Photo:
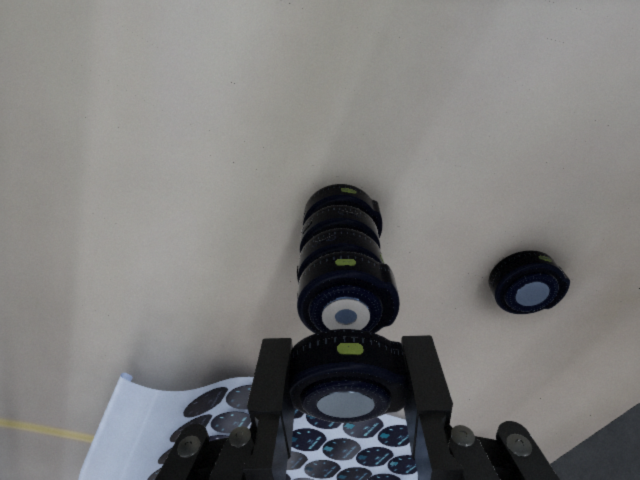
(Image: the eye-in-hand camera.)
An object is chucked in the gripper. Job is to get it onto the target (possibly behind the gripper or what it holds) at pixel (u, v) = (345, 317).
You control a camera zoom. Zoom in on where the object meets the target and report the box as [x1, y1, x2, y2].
[280, 270, 450, 440]
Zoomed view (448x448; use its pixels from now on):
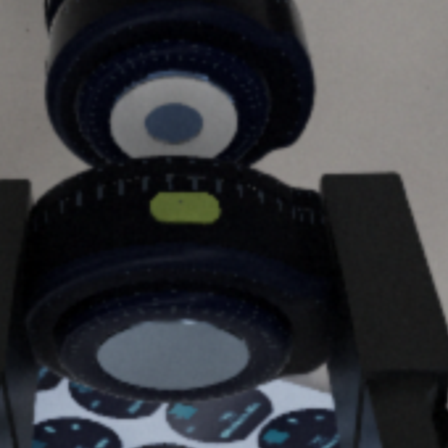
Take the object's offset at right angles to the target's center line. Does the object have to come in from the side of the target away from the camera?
No
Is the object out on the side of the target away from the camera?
No
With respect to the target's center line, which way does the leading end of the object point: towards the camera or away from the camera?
towards
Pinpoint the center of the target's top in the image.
(173, 125)
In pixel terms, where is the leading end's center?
(178, 236)
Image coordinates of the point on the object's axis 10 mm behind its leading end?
(182, 334)
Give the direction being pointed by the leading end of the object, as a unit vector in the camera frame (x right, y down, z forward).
[0.02, -0.69, 0.72]
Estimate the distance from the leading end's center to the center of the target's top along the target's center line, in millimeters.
16.0 mm
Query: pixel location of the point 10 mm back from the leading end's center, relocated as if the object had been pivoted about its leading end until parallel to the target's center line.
(183, 326)
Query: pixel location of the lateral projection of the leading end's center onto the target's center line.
(180, 243)
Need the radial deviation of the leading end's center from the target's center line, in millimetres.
1.1 mm
